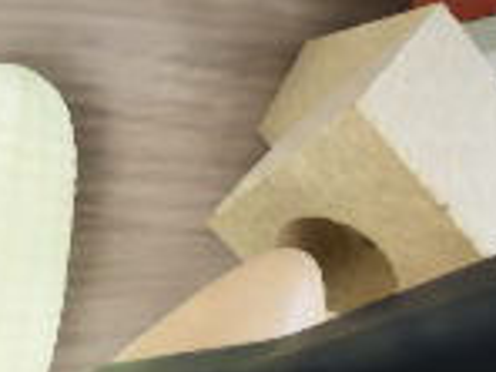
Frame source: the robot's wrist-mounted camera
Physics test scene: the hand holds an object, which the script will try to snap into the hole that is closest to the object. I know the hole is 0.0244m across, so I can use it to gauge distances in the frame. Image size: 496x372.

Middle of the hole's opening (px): (333, 270)
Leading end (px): (302, 255)
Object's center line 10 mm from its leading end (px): (272, 306)
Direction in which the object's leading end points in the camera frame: [0.49, -0.77, 0.41]
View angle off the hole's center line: 51°
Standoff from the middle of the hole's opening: 11.1 mm
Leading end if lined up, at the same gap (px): (306, 312)
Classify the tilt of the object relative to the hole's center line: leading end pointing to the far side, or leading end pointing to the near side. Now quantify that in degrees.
9° to the near side
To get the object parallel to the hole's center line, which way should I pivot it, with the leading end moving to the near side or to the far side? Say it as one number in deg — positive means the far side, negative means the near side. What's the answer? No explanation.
9
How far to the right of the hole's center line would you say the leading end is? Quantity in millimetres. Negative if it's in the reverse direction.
-5.7
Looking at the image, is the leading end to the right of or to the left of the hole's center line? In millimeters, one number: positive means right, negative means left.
-5.7
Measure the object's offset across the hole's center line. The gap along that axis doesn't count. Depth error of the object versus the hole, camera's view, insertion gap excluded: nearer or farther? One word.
nearer
